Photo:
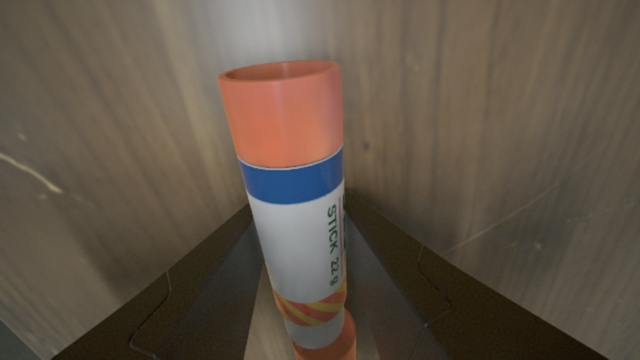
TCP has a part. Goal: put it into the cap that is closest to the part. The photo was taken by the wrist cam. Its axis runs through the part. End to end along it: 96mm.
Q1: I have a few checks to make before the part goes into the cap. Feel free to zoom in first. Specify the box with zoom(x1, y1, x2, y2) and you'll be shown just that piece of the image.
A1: zoom(120, 0, 480, 360)
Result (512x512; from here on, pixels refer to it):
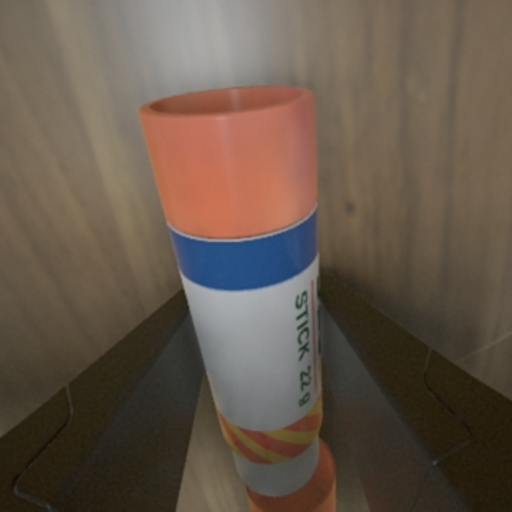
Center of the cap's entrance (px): (289, 467)
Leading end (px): (276, 451)
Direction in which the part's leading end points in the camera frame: [0.07, 0.85, 0.53]
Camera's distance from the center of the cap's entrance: 12.5 cm
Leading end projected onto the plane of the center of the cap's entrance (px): (278, 463)
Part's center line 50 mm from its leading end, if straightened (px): (258, 311)
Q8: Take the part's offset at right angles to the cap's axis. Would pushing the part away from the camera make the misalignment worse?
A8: Yes
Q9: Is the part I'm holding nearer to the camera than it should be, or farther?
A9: It's farther than it should be.
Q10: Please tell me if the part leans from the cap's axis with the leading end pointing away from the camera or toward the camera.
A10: Away
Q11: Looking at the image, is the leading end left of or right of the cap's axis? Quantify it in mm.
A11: Left, 3 mm
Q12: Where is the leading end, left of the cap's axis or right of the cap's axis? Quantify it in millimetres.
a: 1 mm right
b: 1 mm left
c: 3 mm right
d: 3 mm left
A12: d
